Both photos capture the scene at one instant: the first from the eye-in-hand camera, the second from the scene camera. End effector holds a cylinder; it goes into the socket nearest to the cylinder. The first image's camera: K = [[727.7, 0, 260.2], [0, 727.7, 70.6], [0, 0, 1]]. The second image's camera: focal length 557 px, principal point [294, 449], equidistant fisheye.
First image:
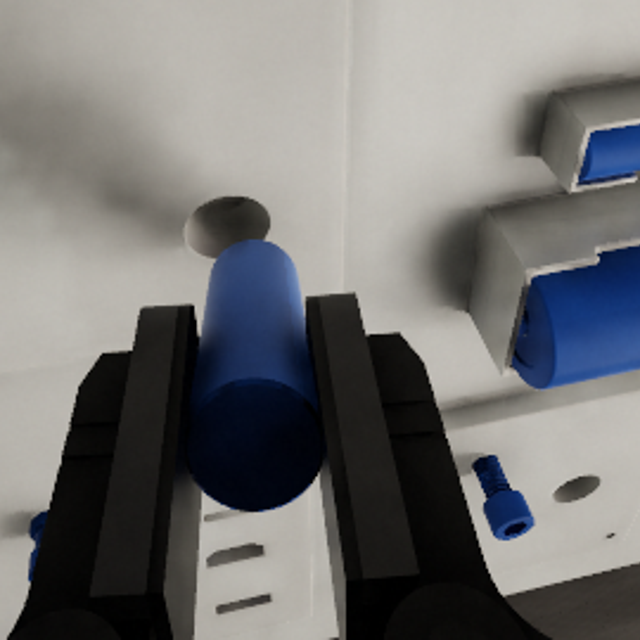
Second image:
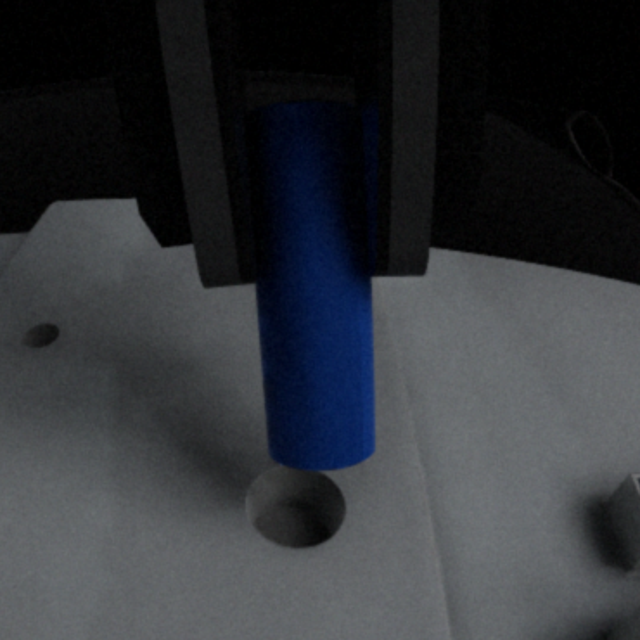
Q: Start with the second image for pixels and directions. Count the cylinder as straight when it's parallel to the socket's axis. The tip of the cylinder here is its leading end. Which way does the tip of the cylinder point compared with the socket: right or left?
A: Right
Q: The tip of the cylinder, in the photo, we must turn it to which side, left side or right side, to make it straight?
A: left
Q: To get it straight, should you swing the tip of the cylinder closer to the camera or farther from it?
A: farther
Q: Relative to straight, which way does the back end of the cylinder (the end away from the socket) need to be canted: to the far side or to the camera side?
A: Camera side
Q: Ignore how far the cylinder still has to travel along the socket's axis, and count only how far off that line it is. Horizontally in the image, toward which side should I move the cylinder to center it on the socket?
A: The left.
